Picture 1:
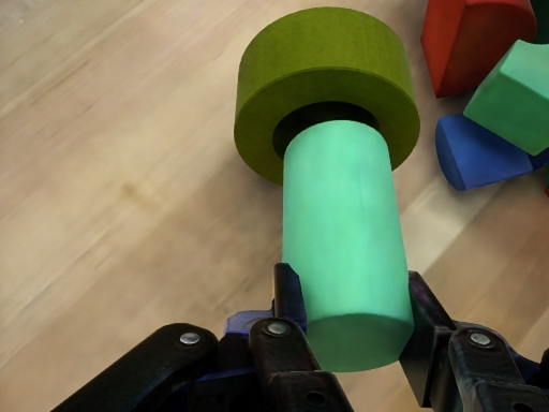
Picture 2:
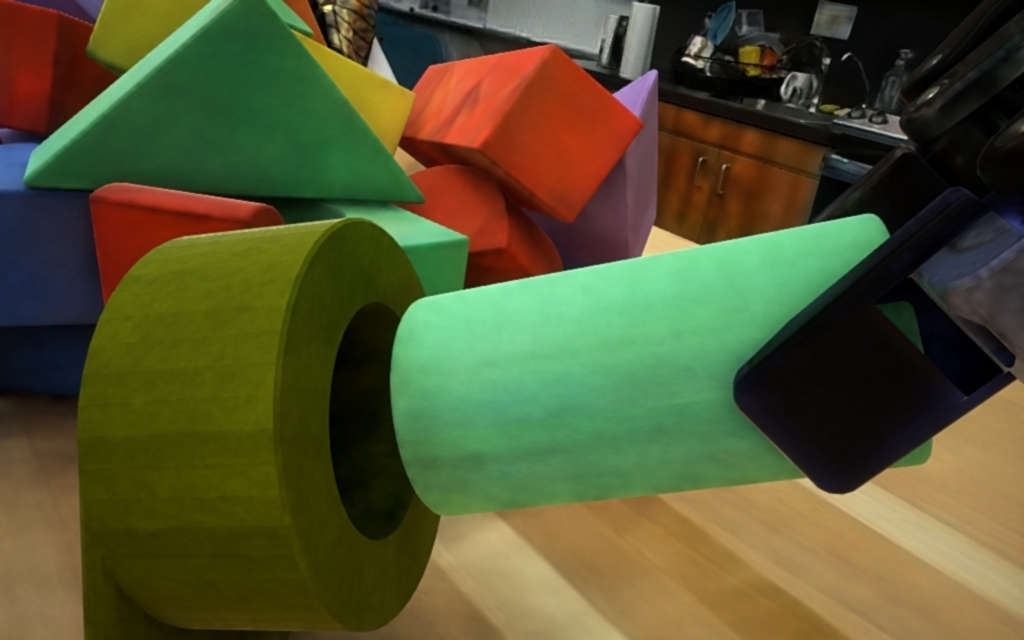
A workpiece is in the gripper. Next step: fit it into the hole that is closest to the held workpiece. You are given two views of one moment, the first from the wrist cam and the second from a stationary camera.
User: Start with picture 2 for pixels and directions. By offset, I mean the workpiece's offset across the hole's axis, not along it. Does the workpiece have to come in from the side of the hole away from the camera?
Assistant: Yes
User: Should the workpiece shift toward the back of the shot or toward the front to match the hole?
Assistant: Toward the front
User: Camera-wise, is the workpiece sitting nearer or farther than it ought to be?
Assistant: farther
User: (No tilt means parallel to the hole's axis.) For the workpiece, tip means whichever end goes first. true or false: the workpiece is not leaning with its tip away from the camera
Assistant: false
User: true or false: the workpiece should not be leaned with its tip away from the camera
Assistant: true
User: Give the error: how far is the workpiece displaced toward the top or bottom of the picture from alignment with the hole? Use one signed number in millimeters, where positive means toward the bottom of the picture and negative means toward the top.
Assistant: -1.7 mm
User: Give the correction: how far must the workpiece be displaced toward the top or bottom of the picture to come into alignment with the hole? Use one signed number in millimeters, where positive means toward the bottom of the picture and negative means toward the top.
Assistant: +1.7 mm
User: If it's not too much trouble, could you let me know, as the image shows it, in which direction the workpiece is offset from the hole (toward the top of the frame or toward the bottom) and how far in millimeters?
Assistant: Toward the top of the frame, 1.7 mm
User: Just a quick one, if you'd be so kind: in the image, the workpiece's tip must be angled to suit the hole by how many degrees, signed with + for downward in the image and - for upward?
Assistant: -5.2°
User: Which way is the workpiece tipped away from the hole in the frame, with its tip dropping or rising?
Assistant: dropping
